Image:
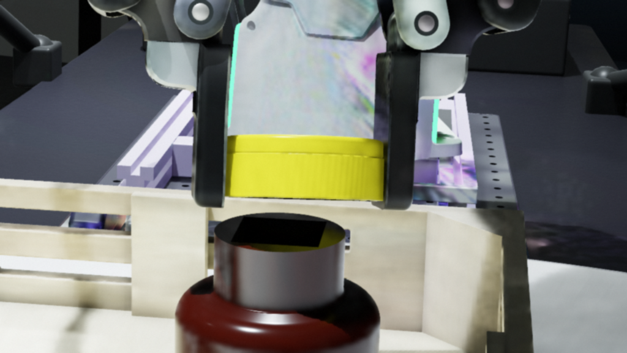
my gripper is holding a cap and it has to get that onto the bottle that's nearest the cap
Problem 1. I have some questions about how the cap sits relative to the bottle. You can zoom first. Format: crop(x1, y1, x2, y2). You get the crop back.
crop(170, 13, 510, 353)
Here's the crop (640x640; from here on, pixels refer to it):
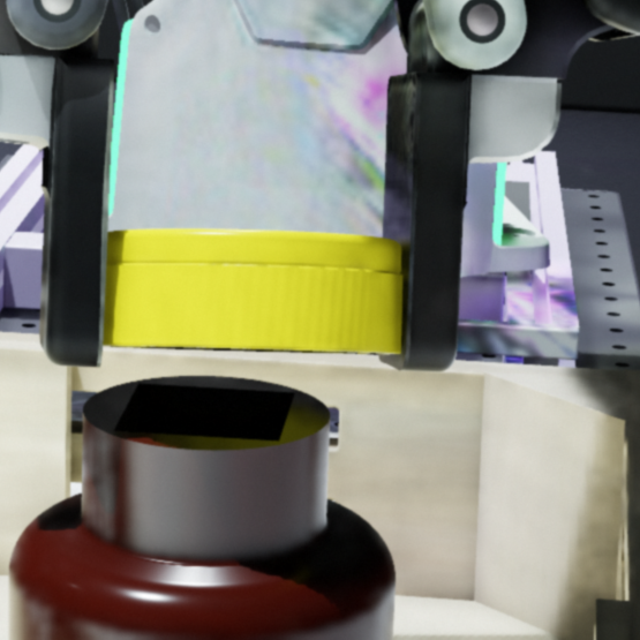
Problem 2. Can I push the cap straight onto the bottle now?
No. Swing the cap's upper end 17° toward the camera, pivoting on its leading end. Shift the cap 4.9 mm left and 1.9 mm away from the camera. Then push it straight on.
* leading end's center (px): (246, 350)
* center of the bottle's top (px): (206, 411)
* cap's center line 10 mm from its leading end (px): (248, 272)
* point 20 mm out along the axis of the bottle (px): (210, 261)
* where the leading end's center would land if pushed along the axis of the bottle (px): (244, 416)
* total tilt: 17°
